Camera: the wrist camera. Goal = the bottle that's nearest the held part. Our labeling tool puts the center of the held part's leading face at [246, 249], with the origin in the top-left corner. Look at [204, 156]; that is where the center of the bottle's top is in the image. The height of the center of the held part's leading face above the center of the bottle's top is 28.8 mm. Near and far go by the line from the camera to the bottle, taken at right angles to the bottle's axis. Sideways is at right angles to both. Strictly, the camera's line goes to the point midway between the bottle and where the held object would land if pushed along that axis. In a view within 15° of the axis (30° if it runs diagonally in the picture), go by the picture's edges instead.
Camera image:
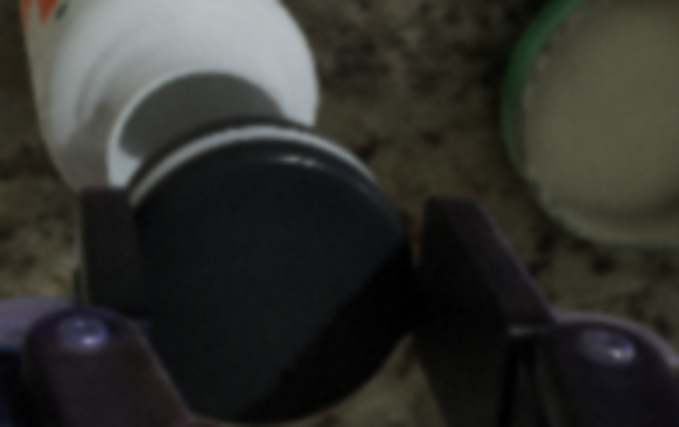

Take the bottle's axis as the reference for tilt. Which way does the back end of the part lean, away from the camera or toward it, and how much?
Toward the camera, 4 degrees.
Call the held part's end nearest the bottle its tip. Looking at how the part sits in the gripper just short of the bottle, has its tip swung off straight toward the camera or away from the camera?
Its tip has swung 4° away from the camera.
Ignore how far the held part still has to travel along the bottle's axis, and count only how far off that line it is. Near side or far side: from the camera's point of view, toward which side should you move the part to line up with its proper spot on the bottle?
Near side
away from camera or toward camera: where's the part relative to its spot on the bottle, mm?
away from camera, 1.9 mm
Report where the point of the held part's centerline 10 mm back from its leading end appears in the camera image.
[260, 281]
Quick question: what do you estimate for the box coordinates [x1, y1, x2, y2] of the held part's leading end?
[104, 114, 388, 378]
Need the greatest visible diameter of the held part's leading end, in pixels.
286
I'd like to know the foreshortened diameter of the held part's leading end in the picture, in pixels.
262
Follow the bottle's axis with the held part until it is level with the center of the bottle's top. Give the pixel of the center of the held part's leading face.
[207, 166]
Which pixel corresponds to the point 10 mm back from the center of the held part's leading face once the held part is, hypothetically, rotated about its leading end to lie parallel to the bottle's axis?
[263, 285]
